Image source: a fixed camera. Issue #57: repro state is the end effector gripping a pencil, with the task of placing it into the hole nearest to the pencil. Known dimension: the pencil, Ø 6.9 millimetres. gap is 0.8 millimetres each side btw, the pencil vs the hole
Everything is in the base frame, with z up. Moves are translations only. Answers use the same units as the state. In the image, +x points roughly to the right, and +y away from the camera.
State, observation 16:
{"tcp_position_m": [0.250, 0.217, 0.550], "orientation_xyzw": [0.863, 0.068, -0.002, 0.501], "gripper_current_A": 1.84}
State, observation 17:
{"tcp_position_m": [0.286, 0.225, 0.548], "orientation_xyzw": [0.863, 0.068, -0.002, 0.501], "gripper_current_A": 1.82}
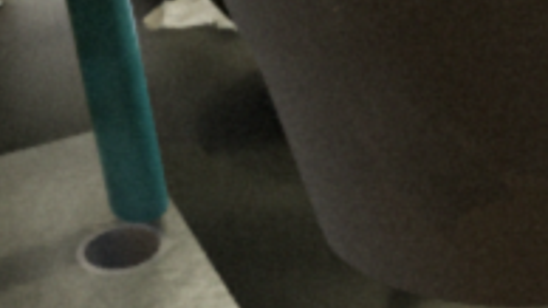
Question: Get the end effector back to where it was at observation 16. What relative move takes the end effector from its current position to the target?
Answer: [-0.036, -0.008, 0.002]

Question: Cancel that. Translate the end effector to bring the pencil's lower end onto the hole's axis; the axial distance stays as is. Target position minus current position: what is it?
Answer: [-0.003, -0.004, 0.000]
